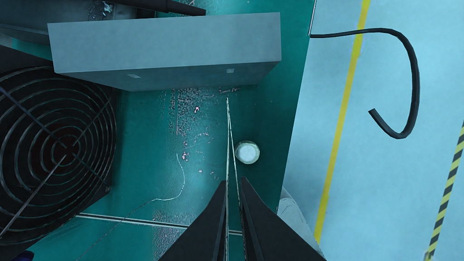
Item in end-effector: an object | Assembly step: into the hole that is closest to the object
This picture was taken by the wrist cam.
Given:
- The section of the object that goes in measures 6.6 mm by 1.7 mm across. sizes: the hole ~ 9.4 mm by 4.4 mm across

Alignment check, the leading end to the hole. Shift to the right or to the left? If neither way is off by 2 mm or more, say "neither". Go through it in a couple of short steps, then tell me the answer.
Leading end at (227, 98), hole at (230, 70)
Gap along the axis ≈ 19.1 mm
Pushed straight in, it lands at (225, 71)
Its miss has a component of 4.8 px to the left
Scale that way ≈ 1.42 px/mm
Offset = 4.8 / 1.42 = 3.4 mm
So: Right

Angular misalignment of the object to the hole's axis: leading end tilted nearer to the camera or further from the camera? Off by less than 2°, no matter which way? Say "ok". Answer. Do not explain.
Further

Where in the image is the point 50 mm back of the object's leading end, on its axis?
(231, 170)

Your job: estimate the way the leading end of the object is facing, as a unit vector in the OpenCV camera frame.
[-0.06, -0.98, 0.17]

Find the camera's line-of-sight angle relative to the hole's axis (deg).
76°
